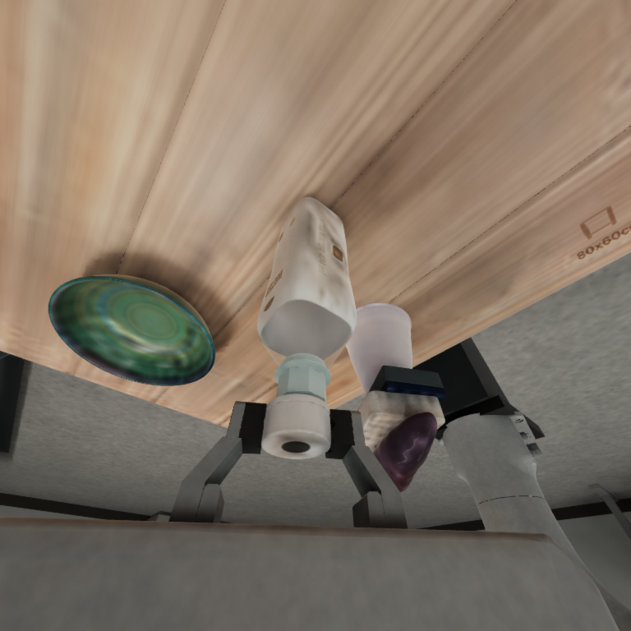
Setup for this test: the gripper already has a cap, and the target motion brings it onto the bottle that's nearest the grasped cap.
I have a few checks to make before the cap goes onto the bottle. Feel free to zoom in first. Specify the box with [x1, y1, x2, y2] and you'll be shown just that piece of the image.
[240, 370, 350, 480]
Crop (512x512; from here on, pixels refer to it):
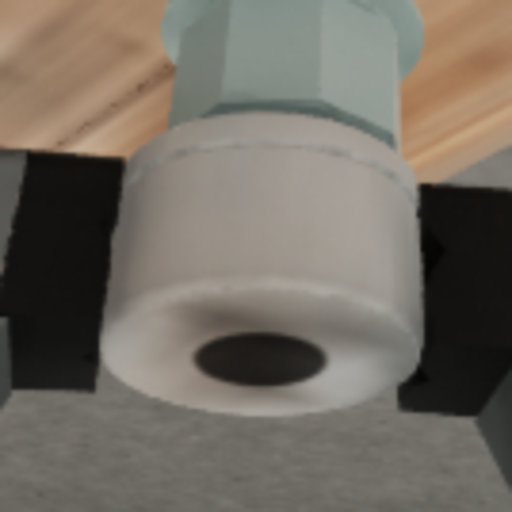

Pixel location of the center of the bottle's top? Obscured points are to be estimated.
(285, 161)

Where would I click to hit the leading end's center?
(269, 189)

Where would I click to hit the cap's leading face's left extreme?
(119, 184)

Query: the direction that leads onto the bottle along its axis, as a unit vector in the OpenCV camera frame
[0.02, -0.67, 0.74]

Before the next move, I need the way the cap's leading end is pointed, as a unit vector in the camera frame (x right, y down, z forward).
[0.00, -0.67, 0.74]

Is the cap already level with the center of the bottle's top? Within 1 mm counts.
No

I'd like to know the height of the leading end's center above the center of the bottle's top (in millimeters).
3.3 mm

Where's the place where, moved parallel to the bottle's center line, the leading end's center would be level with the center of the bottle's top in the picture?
(271, 160)

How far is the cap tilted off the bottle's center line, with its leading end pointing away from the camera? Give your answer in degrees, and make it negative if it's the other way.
0

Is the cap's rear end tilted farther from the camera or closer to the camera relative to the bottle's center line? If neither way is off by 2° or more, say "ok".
ok
